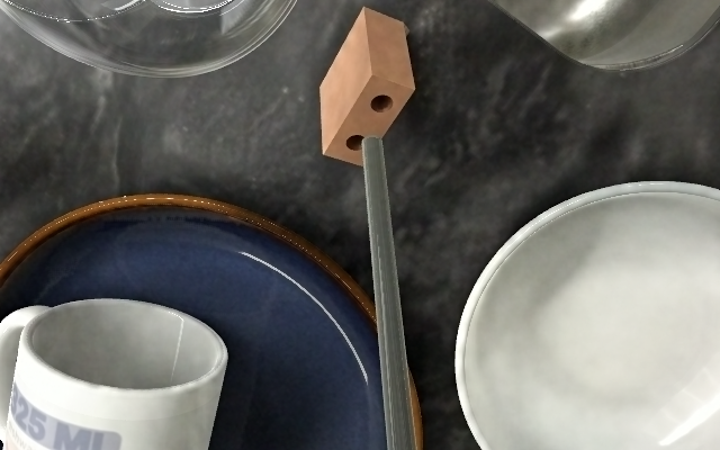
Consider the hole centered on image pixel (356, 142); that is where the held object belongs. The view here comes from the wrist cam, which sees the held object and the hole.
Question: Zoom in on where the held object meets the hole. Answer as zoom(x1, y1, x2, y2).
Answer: zoom(300, 90, 440, 230)
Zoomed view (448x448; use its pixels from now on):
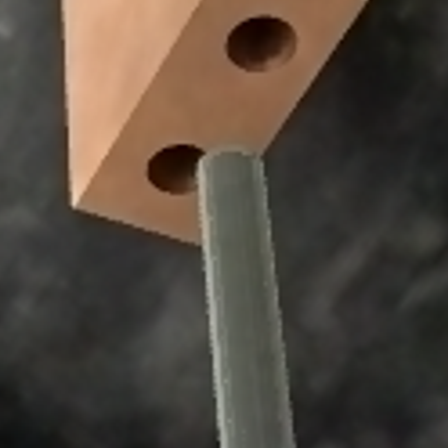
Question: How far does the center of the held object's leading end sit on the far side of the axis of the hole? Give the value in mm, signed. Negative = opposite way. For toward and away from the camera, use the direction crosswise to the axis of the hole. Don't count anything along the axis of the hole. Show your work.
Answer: Leading end at [229, 168], hole at [180, 169]
Gap along the axis ≈ 8.6 mm
Pushed straight in, it lands at [223, 110]
Its miss has a component of 54.9 px toward the camera
Scale that way ≈ 7.07 px/mm
Offset = 54.9 / 7.07 = 7.8 mm
=> -7.8
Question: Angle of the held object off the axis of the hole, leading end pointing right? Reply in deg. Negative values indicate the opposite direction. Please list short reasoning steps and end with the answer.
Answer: Leading end at [229, 168]
20 mm back along its center line: [244, 317]
If it were straight, that would be at [246, 316]
The difference has a component of 1.7 px left
At about 10.61 px/mm, that's 1.7 / 10.61 = 0.2 mm
Its rear end leans asin(0.2 / 20) = 1° that way, so its leading end points right
=> 1
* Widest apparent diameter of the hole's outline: 68 px
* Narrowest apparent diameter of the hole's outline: 49 px
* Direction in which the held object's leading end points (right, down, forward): [-0.06, -0.78, 0.63]
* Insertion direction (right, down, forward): [-0.07, -0.77, 0.63]
